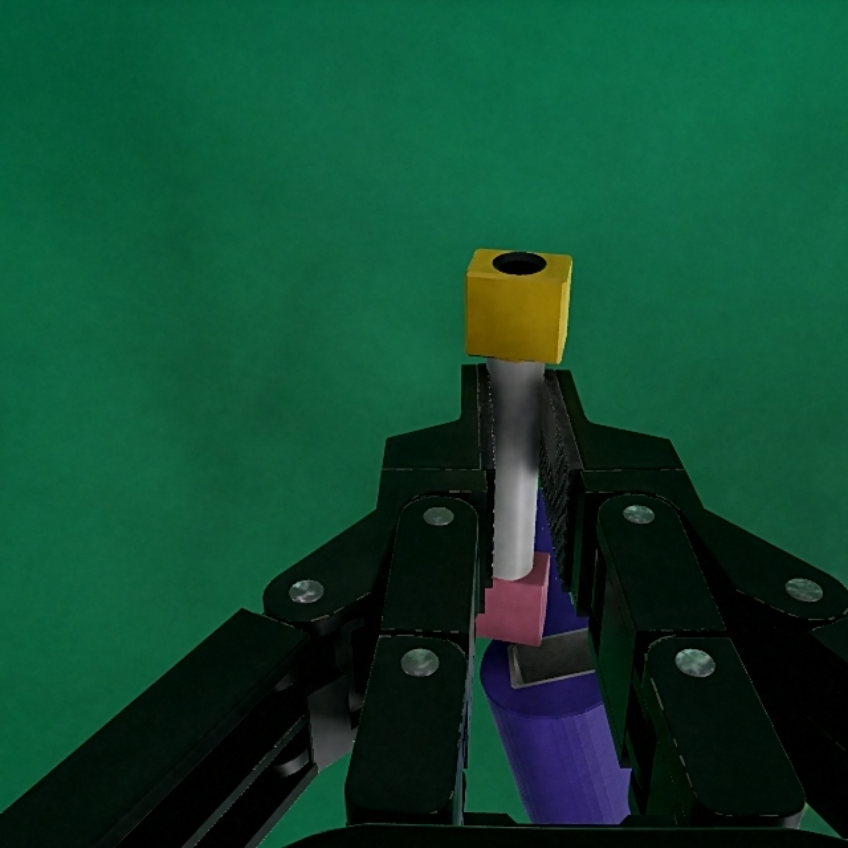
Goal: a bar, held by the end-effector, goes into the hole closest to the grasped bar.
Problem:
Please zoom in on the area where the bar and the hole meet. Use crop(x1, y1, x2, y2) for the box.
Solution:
crop(300, 390, 680, 770)
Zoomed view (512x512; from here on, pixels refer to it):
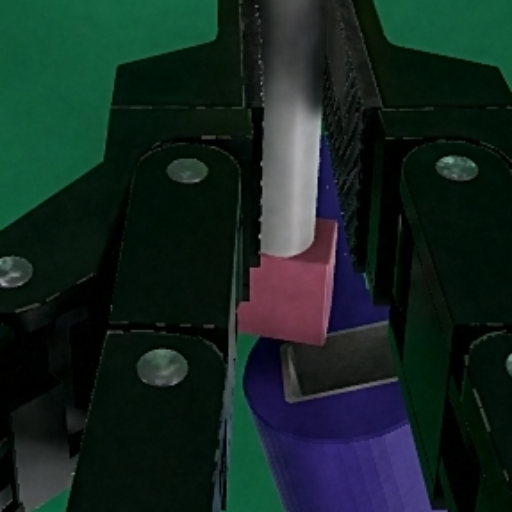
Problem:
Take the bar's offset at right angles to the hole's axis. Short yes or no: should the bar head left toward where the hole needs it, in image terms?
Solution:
No
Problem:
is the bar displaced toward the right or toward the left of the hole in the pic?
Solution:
toward the left
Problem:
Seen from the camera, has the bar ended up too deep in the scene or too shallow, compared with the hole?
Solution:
Too deep
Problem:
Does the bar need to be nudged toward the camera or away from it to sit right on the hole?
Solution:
Toward it
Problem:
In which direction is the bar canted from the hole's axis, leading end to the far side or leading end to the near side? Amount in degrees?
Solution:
far side, 10°
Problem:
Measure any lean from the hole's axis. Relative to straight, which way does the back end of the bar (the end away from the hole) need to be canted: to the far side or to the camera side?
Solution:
Far side
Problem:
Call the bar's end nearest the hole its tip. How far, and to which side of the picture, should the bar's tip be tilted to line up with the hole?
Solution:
14° to the right
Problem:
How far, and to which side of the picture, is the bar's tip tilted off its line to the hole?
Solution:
14° to the left
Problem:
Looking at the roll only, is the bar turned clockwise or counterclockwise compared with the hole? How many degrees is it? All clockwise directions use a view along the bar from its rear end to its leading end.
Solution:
clockwise, 14°
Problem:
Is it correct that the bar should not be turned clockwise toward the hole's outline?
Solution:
Yes
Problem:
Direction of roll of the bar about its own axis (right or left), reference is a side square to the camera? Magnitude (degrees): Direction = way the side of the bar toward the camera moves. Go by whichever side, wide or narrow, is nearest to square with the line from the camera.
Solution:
left, 7°
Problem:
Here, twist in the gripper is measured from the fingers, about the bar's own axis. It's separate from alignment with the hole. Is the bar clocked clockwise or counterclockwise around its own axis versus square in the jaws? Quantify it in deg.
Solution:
clockwise, 12°
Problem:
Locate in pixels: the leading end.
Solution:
[277, 316]
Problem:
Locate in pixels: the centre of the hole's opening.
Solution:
[346, 359]
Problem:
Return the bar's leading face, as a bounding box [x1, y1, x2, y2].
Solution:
[221, 286, 331, 348]
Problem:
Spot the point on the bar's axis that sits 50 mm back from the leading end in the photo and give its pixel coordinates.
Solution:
[287, 58]
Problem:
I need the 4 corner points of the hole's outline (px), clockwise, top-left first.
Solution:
[287, 345], [398, 321], [411, 374], [292, 398]
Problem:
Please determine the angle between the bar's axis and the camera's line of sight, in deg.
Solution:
43°
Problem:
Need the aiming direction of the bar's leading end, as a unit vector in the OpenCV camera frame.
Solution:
[0.02, 0.82, 0.57]
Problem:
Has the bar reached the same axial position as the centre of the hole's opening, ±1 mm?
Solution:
no
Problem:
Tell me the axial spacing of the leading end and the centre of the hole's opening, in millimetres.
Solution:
7.6 mm
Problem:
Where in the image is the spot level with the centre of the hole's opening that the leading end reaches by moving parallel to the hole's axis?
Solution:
[288, 353]
